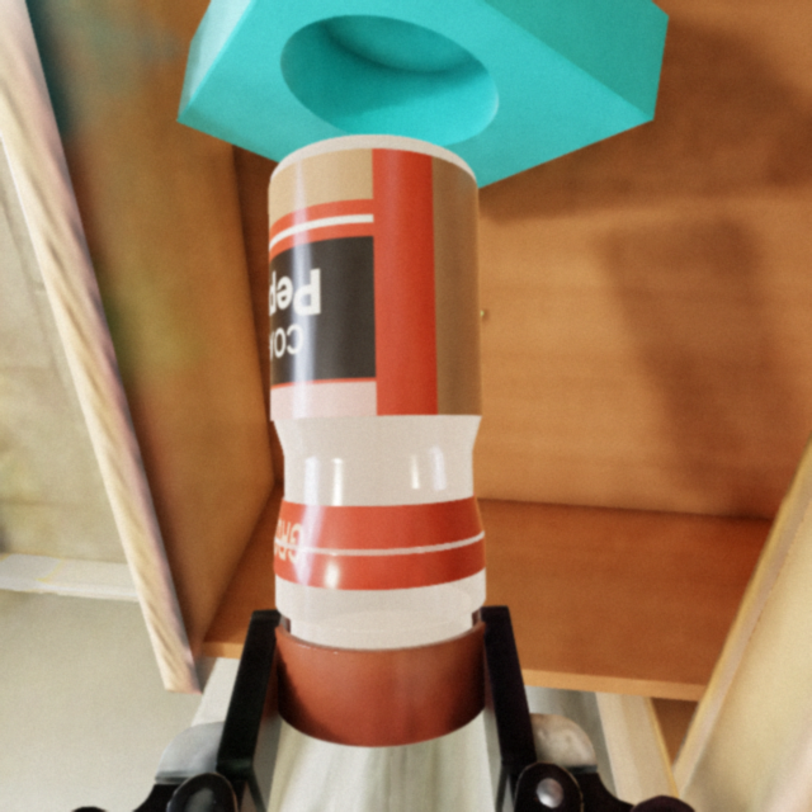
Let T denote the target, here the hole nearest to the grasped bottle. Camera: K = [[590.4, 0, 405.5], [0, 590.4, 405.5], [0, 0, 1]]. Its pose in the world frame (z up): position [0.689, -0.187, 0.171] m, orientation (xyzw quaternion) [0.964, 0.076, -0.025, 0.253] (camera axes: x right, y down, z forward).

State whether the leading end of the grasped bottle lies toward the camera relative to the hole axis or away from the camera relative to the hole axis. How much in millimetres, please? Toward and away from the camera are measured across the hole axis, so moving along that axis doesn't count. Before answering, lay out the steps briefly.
Leading end at x=374, y=180, hole at x=389, y=92
Gap along the axis ≈ 24.8 mm
Pushed straight in, it lands at x=389, y=87
Its miss has a component of 5.1 px toward the camera
Scale that way ≈ 2.13 px/mm
Offset = 5.1 / 2.13 = 2.4 mm
Final answer: Toward, 2.4 mm
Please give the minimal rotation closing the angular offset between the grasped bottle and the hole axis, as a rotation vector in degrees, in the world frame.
[0, -5, -9]
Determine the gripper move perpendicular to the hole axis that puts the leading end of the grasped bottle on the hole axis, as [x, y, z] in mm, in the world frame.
[0.0, -1.3, -2.1]
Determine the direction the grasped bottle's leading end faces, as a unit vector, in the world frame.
[-0.18, 0.83, -0.52]
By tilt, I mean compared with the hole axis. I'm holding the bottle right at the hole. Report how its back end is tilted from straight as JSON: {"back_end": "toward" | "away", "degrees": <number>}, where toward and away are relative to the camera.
{"back_end": "toward", "degrees": 2}
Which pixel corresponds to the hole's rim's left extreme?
x=280, y=67
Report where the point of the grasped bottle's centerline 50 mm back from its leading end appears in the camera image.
x=377, y=372
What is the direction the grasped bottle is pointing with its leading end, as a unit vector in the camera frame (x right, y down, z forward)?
[-0.02, -1.00, 0.05]
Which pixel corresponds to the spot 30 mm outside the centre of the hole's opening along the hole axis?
x=371, y=203
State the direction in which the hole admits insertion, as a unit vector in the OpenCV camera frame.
[0.16, -0.99, 0.04]
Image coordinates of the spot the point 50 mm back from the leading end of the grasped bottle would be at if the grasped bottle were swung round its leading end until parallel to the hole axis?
x=342, y=370
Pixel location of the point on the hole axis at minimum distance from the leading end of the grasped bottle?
x=374, y=184
